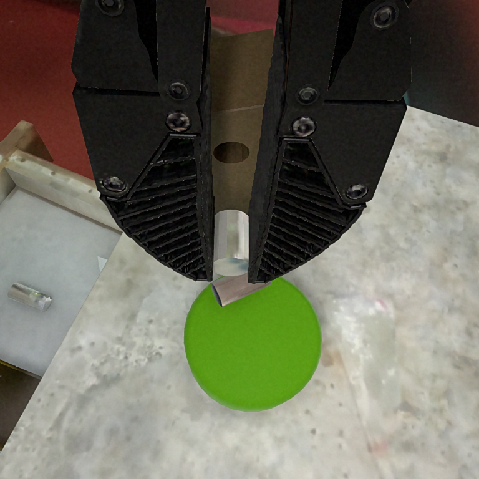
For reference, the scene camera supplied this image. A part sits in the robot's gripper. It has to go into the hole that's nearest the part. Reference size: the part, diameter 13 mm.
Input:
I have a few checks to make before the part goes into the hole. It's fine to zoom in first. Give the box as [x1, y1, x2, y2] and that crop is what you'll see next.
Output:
[140, 120, 350, 330]
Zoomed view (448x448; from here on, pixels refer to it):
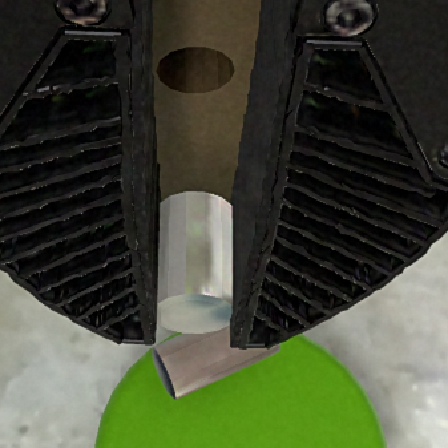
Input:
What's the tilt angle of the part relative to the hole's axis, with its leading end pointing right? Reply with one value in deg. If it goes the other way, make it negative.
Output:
1
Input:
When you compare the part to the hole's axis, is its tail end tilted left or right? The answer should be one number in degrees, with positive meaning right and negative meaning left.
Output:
-1
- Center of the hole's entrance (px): (195, 71)
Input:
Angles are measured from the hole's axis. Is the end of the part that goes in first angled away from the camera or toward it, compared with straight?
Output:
away
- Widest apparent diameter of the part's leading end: 79 px
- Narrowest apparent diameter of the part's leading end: 44 px
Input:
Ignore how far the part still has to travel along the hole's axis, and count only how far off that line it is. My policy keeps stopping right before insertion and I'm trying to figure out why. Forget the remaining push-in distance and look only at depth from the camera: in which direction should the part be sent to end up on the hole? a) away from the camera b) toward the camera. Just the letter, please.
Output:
b
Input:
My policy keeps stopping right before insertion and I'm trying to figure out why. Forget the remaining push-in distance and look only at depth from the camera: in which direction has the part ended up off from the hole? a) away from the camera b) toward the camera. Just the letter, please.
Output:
a
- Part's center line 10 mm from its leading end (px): (194, 264)
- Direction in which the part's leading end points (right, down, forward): [0.00, -0.85, 0.53]
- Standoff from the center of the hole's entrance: 26 mm
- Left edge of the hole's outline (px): (156, 71)
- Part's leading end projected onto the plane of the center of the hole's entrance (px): (191, 79)
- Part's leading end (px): (194, 212)
